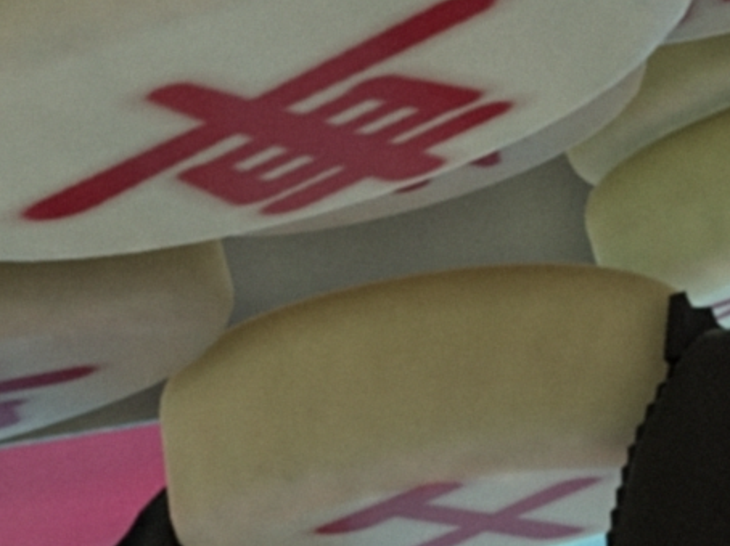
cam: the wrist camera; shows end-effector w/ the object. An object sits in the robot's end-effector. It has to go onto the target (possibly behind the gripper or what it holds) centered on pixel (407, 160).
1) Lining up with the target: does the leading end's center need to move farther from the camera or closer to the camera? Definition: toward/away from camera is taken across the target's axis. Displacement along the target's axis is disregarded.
farther
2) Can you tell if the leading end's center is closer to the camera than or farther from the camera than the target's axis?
closer
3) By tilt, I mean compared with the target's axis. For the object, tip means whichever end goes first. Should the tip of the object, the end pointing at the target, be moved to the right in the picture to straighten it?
No
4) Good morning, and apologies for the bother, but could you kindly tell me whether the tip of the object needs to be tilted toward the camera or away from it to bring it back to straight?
Toward
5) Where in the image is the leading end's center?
(426, 341)
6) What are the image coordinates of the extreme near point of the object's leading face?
(405, 262)
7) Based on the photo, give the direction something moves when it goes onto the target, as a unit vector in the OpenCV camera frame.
[-0.26, -0.93, 0.26]
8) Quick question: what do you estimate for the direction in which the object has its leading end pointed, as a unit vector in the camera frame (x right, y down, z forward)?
[-0.14, -0.92, 0.36]
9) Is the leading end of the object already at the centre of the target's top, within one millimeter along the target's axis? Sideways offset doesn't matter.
no
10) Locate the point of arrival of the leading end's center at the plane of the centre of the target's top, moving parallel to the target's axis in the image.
(374, 155)
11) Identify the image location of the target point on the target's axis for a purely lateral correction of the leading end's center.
(459, 341)
